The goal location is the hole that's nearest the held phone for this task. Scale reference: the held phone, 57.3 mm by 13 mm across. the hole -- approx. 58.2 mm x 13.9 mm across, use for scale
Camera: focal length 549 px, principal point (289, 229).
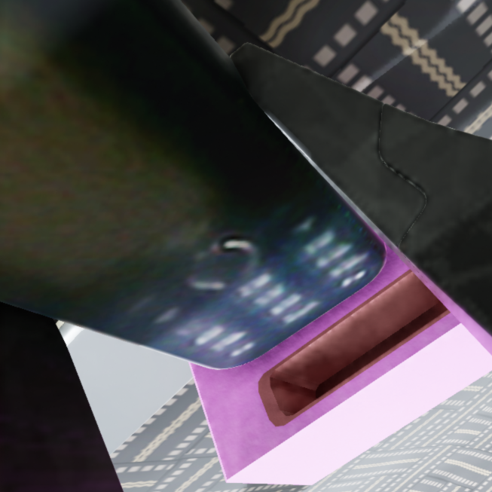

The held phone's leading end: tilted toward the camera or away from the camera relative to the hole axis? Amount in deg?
Away, 3 deg
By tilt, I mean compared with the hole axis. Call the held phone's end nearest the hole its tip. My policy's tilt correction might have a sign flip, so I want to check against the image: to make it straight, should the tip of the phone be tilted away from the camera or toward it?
The tip should be tilted toward the camera.
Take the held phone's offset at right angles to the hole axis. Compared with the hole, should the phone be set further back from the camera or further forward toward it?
Further forward
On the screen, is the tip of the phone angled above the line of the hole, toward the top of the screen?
No
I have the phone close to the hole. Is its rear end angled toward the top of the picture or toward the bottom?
Top
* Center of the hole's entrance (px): (359, 338)
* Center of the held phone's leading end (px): (305, 306)
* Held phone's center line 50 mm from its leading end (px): (197, 238)
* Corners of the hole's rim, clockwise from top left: (266, 375), (437, 253), (468, 295), (284, 421)
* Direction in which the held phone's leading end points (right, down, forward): [0.46, 0.39, 0.80]
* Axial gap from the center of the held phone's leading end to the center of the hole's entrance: 3.7 mm
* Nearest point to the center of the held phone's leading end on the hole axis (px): (353, 335)
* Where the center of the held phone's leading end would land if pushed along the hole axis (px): (312, 309)
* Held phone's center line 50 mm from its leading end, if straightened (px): (184, 241)
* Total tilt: 4 deg
